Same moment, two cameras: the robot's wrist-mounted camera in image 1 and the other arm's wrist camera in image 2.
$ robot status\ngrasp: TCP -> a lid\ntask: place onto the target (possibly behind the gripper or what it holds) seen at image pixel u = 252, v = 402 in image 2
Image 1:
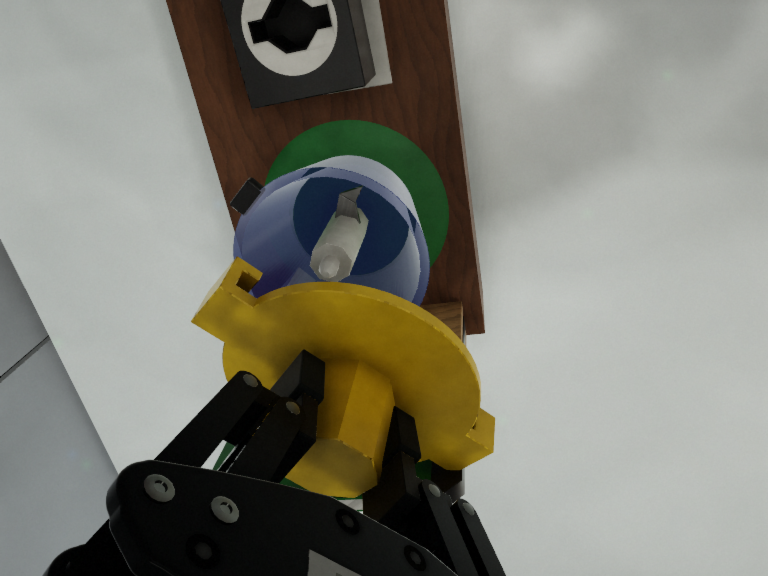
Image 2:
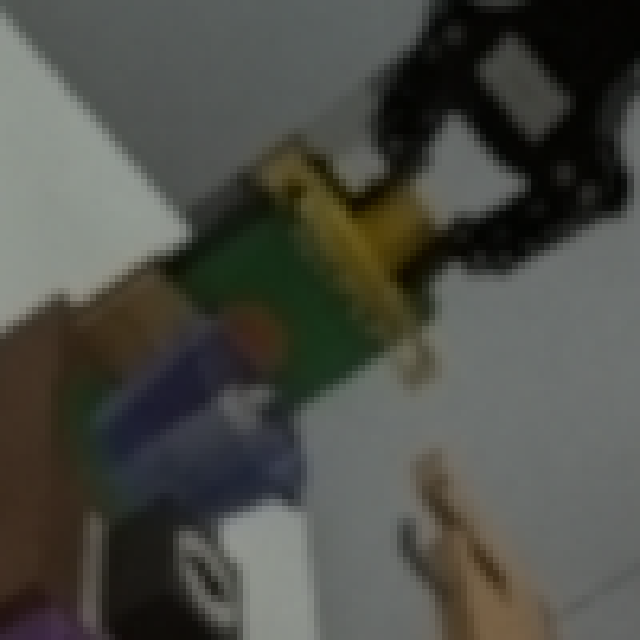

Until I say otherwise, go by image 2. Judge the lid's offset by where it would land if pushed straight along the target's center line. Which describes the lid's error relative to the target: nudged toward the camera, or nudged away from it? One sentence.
It's nudged away from the camera.

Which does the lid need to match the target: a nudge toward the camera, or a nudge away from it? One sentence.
It needs a nudge toward the camera.

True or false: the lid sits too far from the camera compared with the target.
True

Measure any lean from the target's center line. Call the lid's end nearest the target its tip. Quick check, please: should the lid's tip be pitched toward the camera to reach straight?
No

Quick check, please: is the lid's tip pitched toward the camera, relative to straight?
Yes

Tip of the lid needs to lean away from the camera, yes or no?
Yes

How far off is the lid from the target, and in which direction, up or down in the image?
17.9 mm up

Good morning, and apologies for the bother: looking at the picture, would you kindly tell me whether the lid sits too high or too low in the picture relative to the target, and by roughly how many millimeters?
Too high, by 17.9 mm
